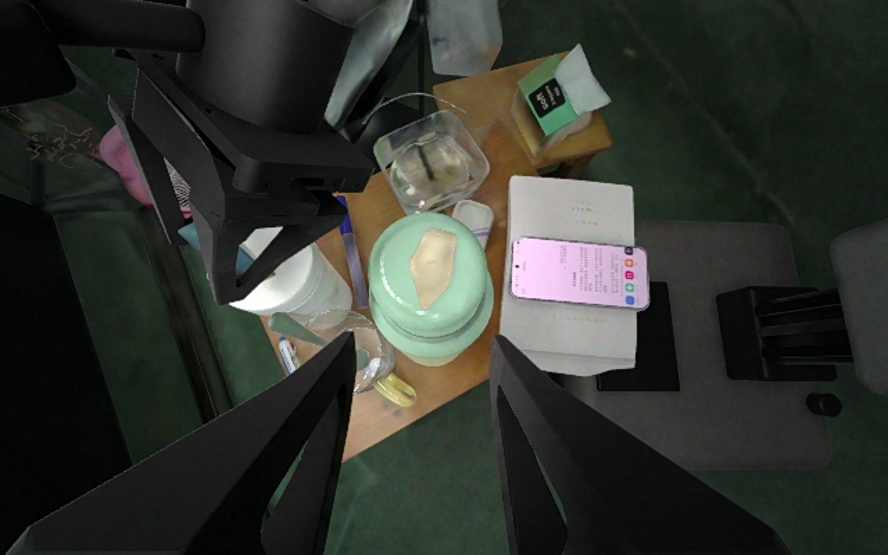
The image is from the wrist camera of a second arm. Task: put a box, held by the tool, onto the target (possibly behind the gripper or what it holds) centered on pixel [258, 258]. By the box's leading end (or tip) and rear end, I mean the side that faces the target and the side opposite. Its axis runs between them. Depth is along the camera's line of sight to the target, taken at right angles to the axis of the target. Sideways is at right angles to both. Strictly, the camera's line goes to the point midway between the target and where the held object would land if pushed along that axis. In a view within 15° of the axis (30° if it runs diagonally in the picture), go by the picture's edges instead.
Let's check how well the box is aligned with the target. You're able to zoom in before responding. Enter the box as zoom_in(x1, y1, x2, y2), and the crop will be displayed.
zoom_in(150, 170, 370, 390)
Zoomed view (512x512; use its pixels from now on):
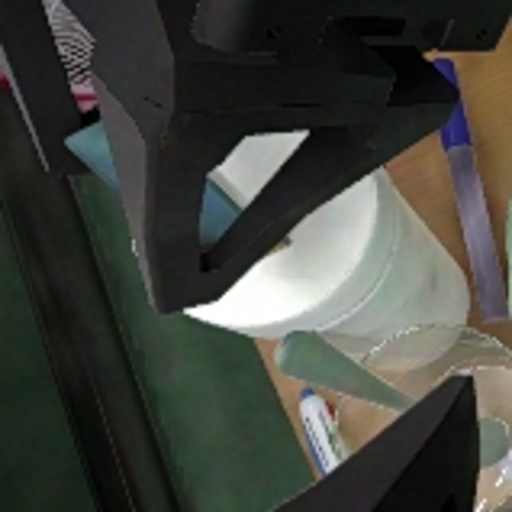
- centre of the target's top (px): (253, 205)
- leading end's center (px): (209, 207)
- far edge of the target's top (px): (154, 145)
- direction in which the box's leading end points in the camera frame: [-0.04, 0.19, 0.98]
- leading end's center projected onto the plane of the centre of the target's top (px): (258, 236)

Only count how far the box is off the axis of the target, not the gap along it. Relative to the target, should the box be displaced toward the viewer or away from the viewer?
Away from the viewer
